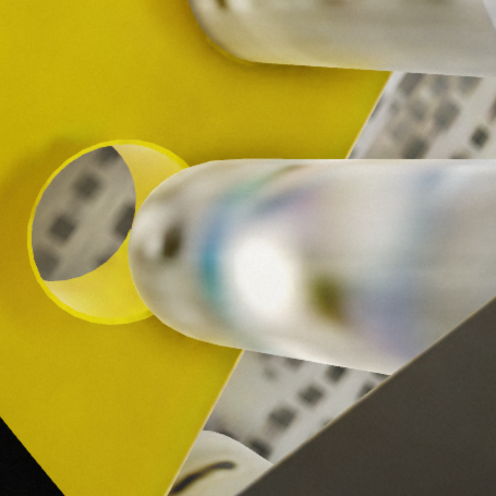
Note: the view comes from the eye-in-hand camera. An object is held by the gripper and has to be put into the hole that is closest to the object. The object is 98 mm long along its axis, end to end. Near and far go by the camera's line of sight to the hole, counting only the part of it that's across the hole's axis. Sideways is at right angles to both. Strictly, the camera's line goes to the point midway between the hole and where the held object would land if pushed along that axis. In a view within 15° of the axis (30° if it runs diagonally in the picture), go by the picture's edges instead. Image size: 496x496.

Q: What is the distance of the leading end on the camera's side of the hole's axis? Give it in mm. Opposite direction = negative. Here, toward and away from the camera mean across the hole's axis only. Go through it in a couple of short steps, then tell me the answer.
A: Leading end at x=185, y=247, hole at x=123, y=232
Gap along the axis ≈ 5.9 mm
Pushed straight in, it lands at x=159, y=236
Its miss has a component of 34.8 px further from the camera
Scale that way ≈ 10.35 px/mm
Offset = 34.8 / 10.35 = 3.4 mm
Answer: -3.4
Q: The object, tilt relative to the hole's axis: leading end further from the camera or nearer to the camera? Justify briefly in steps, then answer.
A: Leading end at x=185, y=247
30 mm back along its center line: x=416, y=267
If it were straight, that would be at x=353, y=318
The difference has a component of 42.8 px further from the camera
At about 11.48 px/mm, that's 42.8 / 11.48 = 3.7 mm
Its tail end leans asin(3.7 / 30) = 7° that way, so its leading end points nearer to the camera
Answer: nearer
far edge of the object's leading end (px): x=241, y=273
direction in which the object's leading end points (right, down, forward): [-0.75, -0.01, 0.66]
